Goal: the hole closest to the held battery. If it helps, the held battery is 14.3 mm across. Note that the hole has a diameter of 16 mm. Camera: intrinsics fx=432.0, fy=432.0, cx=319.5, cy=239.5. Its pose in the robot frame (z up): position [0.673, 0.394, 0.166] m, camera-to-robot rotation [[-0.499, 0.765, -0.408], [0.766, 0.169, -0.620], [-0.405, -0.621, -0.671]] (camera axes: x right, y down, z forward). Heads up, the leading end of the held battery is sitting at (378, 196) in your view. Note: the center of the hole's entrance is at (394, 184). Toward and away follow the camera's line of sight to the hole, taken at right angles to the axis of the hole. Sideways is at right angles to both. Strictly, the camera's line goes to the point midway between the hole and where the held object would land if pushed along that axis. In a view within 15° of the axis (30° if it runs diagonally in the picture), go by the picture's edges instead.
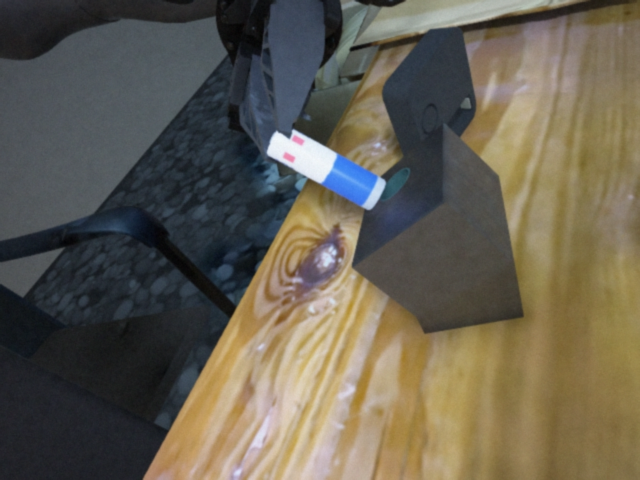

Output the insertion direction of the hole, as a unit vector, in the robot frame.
[-0.05, 0.51, -0.86]

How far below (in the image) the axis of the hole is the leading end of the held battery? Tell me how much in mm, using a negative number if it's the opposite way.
8.0

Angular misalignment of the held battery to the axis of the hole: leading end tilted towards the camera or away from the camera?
Towards

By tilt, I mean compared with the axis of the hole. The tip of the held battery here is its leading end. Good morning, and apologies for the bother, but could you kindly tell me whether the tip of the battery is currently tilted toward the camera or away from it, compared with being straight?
Toward

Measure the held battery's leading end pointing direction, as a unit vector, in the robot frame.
[-0.12, 0.69, -0.71]

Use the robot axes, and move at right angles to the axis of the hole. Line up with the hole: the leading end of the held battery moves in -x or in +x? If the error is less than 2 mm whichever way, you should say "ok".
-x

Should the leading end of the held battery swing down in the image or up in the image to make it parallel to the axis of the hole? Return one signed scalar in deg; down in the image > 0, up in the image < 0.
11

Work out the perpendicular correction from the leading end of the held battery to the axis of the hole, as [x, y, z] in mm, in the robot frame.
[-6.8, 3.5, 2.4]

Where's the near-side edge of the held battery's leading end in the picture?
(379, 198)

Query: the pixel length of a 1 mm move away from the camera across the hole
0.8

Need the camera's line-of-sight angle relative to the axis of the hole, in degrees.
71

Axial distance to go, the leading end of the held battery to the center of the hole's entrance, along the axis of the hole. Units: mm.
2.2 mm

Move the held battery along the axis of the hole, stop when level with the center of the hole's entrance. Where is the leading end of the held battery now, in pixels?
(381, 199)

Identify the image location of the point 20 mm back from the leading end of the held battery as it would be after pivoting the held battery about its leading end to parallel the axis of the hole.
(342, 165)
